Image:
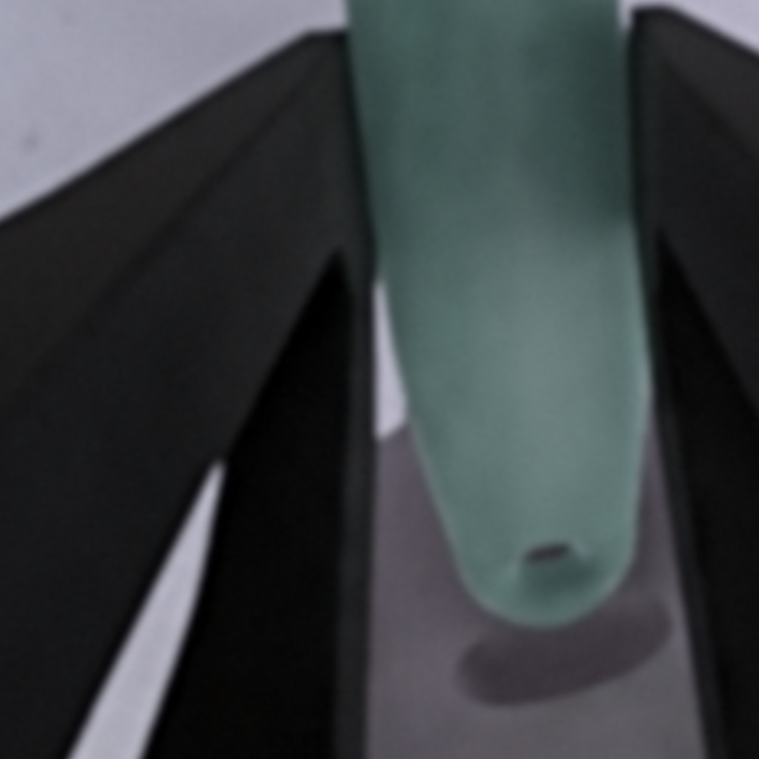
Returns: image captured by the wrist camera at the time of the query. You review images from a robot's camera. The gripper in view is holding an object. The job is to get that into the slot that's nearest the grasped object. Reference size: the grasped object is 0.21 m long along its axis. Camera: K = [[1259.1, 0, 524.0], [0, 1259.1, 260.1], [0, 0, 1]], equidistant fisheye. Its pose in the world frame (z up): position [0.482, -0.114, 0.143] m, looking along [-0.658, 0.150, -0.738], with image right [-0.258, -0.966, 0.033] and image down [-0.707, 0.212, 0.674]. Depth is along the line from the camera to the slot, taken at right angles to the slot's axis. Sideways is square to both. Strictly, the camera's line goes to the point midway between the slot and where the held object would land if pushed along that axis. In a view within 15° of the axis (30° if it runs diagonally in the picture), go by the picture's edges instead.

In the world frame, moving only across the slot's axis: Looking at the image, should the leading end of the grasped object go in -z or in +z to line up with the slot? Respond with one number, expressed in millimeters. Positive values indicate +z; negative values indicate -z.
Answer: +2.2
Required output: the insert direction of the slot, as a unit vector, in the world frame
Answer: [-1.00, -0.01, 0.00]
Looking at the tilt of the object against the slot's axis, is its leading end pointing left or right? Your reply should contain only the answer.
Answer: left
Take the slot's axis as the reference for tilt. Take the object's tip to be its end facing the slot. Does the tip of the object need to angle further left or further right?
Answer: Further right
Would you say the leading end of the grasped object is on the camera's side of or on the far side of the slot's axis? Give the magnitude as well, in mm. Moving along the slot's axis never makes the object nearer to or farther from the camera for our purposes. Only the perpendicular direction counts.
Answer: far side, 2.1 mm
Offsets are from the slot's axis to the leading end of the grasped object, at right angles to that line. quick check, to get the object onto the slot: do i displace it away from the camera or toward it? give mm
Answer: toward the camera, 2.1 mm
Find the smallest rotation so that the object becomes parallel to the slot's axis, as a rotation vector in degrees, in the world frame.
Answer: [0, -11, 10]
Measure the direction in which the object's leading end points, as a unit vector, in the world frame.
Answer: [-0.97, 0.17, 0.19]
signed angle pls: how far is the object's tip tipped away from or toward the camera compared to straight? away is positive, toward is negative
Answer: -7°
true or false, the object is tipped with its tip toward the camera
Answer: true
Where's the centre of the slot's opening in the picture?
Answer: (562, 650)
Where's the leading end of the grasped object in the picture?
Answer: (553, 616)
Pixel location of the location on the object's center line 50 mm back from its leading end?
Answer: (492, 79)
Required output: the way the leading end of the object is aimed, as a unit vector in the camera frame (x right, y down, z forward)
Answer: [0.09, 0.85, 0.52]
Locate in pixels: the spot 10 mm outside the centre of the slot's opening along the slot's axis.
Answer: (532, 592)
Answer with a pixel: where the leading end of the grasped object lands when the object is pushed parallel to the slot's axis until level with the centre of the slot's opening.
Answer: (559, 629)
